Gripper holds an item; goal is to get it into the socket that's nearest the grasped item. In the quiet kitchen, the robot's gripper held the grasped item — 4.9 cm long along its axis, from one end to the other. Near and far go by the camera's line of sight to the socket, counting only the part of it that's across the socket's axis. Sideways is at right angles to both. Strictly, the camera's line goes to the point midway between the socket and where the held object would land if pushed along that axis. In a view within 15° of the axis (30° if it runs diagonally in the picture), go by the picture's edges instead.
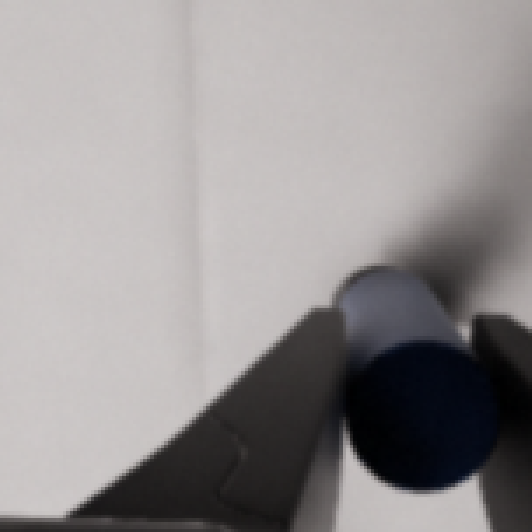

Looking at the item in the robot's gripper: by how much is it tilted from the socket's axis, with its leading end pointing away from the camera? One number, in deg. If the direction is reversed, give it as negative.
10
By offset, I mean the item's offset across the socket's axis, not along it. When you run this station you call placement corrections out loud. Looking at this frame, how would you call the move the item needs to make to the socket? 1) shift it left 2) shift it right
1
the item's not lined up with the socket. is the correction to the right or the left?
to the left
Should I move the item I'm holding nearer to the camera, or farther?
I should move it farther.
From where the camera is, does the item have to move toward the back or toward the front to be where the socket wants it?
back
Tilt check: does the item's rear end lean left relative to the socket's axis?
No
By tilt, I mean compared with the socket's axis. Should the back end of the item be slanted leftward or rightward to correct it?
It should be slanted leftward.
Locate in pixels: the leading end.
(389, 318)
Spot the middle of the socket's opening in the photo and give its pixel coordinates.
(382, 317)
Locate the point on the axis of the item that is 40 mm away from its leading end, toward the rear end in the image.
(417, 391)
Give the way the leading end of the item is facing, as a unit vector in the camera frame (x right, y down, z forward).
[0.01, -0.07, 1.00]
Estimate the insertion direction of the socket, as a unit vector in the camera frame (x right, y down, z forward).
[0.23, -0.15, 0.96]
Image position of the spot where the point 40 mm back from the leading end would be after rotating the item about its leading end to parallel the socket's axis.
(336, 415)
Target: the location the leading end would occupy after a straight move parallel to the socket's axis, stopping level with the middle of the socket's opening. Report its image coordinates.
(391, 313)
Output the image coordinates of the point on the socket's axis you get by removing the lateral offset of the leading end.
(379, 321)
